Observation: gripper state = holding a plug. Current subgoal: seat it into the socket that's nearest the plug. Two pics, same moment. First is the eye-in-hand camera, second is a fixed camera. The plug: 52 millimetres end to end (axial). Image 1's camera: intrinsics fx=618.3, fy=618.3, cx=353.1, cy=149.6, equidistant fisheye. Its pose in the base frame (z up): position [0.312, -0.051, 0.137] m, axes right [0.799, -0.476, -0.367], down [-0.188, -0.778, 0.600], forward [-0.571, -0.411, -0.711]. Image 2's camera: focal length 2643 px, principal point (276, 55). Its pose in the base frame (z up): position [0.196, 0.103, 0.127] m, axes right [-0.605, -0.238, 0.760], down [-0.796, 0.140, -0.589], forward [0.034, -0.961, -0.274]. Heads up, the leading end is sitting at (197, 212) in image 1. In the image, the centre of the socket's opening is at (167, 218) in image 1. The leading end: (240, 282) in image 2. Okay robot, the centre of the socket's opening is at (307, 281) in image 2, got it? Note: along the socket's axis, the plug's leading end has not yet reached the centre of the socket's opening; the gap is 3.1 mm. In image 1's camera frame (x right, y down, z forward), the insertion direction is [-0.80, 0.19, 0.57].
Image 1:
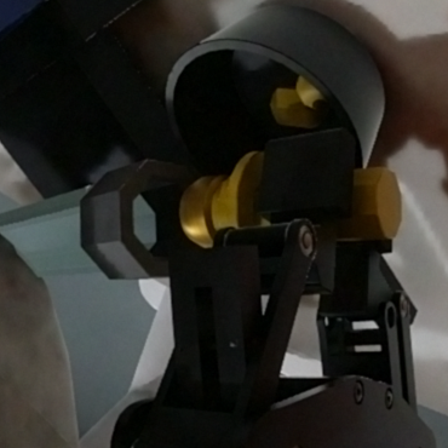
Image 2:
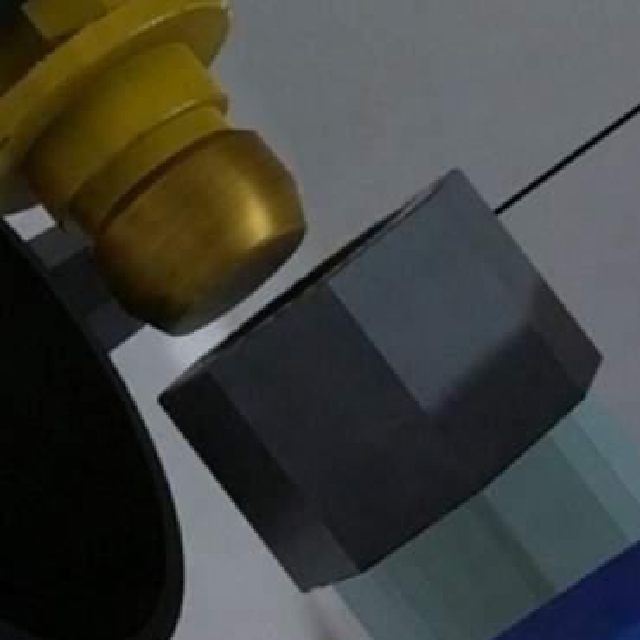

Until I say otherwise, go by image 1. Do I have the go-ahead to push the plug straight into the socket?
No. Swing the plug's rear end 6° toward the top of the picture and 12° to the near side, pivoting on its leading end. Shift the plug 7.3 mm to the near side. Then guide it straight in.
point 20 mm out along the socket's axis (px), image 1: (219, 208)
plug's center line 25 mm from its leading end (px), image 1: (281, 209)
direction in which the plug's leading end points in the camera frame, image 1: [-0.91, 0.09, 0.40]
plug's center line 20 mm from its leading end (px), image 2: (97, 104)
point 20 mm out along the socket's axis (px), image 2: (160, 87)
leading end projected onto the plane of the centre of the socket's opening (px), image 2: (262, 311)
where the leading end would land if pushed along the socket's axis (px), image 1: (189, 214)
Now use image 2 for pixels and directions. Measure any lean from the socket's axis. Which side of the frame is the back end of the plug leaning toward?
Left
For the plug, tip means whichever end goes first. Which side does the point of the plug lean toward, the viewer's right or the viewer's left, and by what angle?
The viewer's right, 2°
